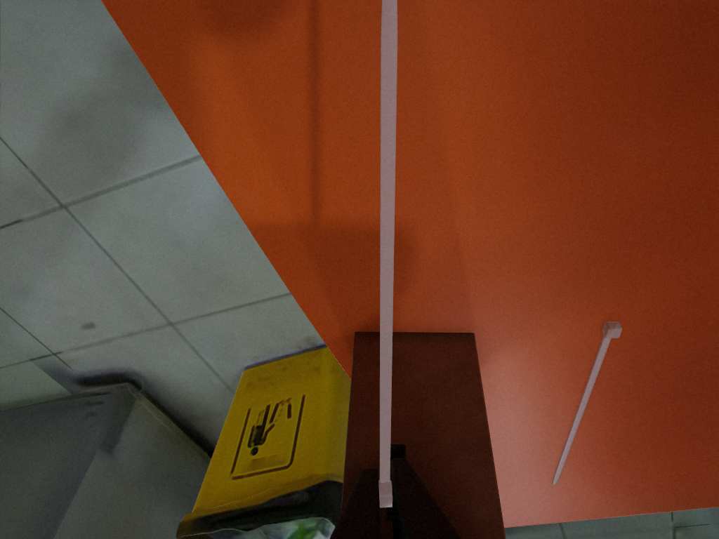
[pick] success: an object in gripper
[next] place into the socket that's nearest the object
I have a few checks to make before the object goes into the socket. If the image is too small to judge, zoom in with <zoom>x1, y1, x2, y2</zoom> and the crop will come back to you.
<zoom>270, 359, 450, 539</zoom>
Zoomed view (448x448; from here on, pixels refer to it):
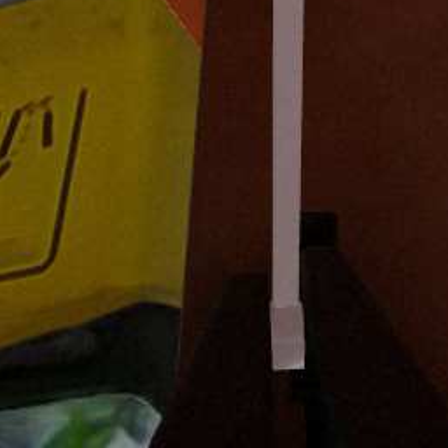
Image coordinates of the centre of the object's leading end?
(285, 357)
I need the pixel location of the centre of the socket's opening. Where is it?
(312, 380)
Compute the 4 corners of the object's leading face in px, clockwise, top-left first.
(259, 341), (308, 339), (312, 373), (262, 375)
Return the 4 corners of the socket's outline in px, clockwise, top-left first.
(284, 357), (339, 359), (340, 405), (284, 403)
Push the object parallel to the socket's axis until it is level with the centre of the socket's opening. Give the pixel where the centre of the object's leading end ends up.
(287, 414)
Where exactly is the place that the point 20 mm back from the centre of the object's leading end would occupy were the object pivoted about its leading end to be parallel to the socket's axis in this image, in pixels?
(282, 232)
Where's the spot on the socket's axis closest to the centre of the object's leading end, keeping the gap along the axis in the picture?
(312, 321)
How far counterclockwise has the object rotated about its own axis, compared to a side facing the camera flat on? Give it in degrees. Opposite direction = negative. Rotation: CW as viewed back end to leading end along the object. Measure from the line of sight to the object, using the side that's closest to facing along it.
5
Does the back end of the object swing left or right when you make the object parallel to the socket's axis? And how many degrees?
1° left
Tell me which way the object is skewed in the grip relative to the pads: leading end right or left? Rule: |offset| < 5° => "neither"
neither
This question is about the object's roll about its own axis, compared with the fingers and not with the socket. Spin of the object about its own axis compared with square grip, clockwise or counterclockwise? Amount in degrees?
2° counterclockwise
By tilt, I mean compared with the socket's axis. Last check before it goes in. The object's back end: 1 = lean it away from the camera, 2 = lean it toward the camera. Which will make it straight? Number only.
2
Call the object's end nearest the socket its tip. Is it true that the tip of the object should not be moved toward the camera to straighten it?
Yes
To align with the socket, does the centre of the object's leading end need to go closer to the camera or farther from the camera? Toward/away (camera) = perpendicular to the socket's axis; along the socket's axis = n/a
farther
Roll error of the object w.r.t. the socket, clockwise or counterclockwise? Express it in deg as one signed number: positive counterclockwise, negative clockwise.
5
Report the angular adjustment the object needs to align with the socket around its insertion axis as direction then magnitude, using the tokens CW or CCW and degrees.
CW 5
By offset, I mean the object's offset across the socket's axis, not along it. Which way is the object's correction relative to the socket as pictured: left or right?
Right
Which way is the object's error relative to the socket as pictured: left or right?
Left
